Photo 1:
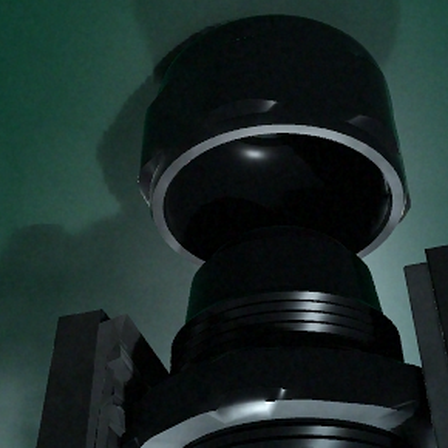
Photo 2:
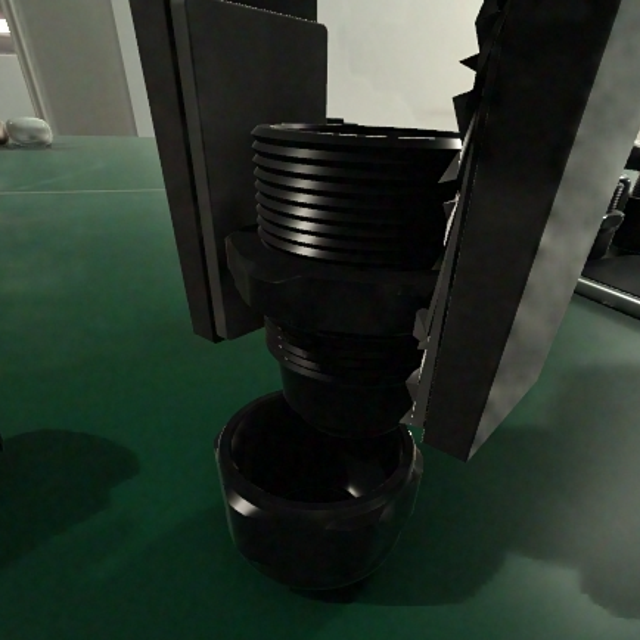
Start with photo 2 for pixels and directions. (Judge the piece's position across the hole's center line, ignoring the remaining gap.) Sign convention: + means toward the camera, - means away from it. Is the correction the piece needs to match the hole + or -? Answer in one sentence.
The correction is +.

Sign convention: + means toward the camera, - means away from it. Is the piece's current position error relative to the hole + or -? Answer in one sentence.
The error is -.

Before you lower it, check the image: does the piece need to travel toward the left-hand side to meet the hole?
Yes

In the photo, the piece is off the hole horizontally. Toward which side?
The right side

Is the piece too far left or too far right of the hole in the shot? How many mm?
Right, 6.5 mm
